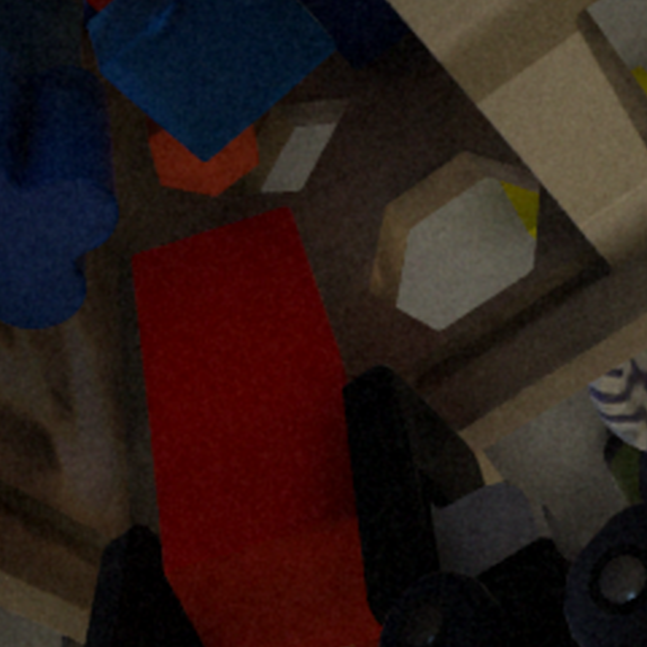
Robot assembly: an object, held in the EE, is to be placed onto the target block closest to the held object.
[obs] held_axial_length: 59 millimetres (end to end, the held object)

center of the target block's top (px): (205, 152)
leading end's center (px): (230, 285)
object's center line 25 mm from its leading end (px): (253, 395)
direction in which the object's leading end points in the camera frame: [-0.18, -0.52, 0.84]
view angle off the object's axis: 44°
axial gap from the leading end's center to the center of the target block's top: 52.0 mm
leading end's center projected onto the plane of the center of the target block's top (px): (198, 125)
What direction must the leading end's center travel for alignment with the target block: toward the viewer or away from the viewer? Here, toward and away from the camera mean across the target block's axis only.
away
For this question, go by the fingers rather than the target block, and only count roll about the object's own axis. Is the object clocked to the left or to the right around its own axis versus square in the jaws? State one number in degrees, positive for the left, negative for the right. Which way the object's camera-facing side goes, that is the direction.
-25
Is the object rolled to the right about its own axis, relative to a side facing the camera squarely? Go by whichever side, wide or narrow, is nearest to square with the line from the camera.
no
